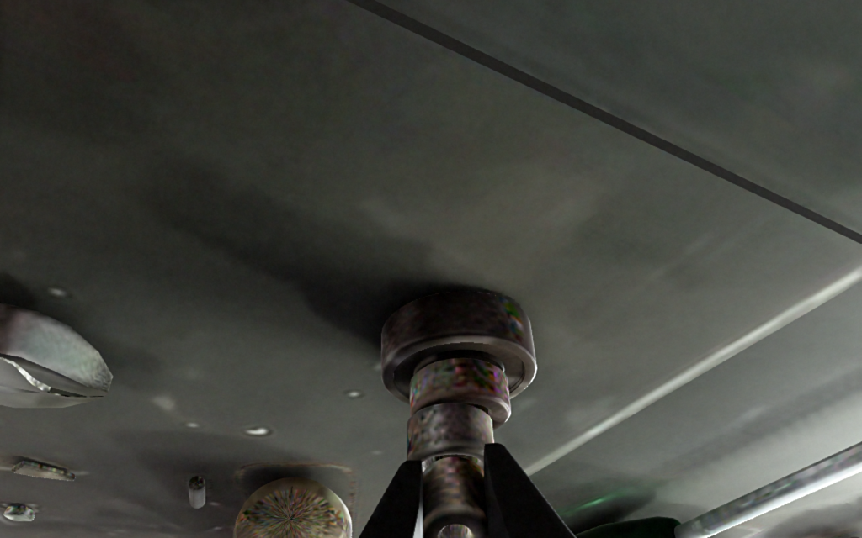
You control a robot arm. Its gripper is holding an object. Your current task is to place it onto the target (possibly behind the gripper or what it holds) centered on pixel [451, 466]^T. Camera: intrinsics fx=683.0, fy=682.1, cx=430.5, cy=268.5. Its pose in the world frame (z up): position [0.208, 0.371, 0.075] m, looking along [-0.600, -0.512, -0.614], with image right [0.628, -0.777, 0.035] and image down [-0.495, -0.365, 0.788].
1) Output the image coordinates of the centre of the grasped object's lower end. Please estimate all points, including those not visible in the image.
[453, 479]
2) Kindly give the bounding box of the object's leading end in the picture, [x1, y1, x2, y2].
[420, 453, 486, 503]
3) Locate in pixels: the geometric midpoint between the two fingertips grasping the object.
[453, 480]
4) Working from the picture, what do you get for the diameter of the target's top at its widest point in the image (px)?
89 px
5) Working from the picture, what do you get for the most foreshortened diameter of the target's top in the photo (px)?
34 px
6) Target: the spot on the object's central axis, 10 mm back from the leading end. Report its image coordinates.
[455, 525]
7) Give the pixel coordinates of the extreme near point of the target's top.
[450, 448]
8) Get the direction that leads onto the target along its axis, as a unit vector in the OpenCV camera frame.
[-0.03, -0.79, 0.61]
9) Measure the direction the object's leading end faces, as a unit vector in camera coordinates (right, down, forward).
[-0.01, -0.45, 0.89]
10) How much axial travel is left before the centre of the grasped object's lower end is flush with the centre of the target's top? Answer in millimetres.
4.0 mm
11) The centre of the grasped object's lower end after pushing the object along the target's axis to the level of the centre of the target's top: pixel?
[452, 456]
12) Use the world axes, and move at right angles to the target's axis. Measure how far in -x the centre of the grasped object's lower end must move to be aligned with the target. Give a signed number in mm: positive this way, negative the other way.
3.7
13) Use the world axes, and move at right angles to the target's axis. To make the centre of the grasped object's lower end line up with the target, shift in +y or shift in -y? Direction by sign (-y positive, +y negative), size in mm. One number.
3.0
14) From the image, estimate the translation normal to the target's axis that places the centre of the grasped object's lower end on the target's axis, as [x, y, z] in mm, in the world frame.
[-3.7, -3.0, 0.0]
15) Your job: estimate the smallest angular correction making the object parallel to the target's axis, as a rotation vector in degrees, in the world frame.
[17, -19, 0]
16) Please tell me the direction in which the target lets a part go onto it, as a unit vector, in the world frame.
[0.00, 0.00, -1.00]
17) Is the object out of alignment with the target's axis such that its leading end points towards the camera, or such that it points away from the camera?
away
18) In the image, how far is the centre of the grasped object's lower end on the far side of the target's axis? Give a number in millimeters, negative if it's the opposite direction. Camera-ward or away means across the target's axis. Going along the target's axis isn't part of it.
-4.7
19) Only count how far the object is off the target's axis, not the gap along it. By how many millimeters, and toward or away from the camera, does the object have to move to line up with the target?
4.7 mm away from the camera.
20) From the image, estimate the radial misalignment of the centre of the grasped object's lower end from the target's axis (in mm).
4.7 mm
